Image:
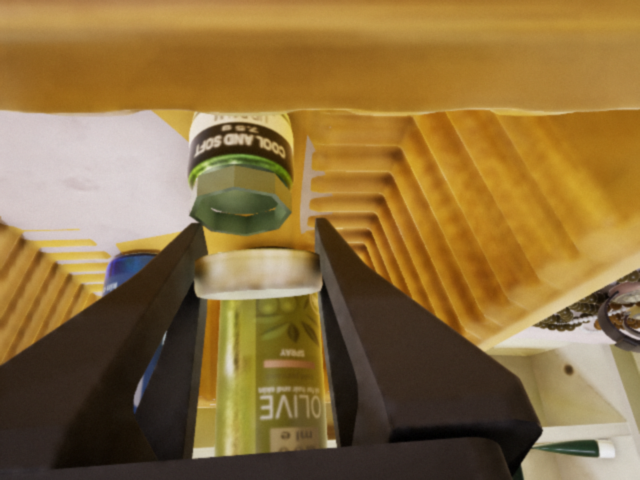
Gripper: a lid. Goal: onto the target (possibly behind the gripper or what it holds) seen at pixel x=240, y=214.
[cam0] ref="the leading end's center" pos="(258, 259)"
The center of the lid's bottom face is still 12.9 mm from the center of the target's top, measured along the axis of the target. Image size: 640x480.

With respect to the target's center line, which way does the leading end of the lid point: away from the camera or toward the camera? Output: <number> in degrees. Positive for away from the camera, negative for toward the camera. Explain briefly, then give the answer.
If it were straight, the lid would be seen about 68° from end-on
It's seen about 81° from end-on
Its rear end leans 81 - 68 = 13° away from the camera, so its leading end points toward the camera
Answer: -13
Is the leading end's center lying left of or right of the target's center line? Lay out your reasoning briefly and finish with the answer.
Leading end at (258, 259), target at (240, 214)
Gap along the axis ≈ 12.9 mm
Pushed straight on, it lands at (258, 215)
Its miss has a component of 18.0 px right
Scale that way ≈ 3.74 px/mm
Offset = 18.0 / 3.74 = 4.8 mm
Answer: Right
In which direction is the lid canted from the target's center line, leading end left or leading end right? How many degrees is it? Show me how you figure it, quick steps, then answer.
Leading end at (258, 259)
10 mm back along its center line: (260, 298)
If it were straight, that would be at (258, 296)
The difference has a component of 1.6 px right
At about 3.98 px/mm, that's 1.6 / 3.98 = 0.4 mm
Its rear end leans asin(0.4 / 10) = 2° that way, so its leading end points left
Answer: Left, 2°
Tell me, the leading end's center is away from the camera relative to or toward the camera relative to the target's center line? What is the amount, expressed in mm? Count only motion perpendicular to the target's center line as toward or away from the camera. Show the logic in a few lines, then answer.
Leading end at (258, 259), target at (240, 214)
Gap along the axis ≈ 12.9 mm
Pushed straight on, it lands at (258, 215)
Its miss has a component of 0.8 px away from the camera
Scale that way ≈ 1.74 px/mm
Offset = 0.8 / 1.74 = 0.5 mm
Answer: Away, 0.5 mm
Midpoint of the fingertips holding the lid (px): (260, 237)
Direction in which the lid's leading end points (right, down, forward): [-0.06, -0.98, 0.19]
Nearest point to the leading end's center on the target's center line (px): (239, 258)
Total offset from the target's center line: 4.8 mm
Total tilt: 14°
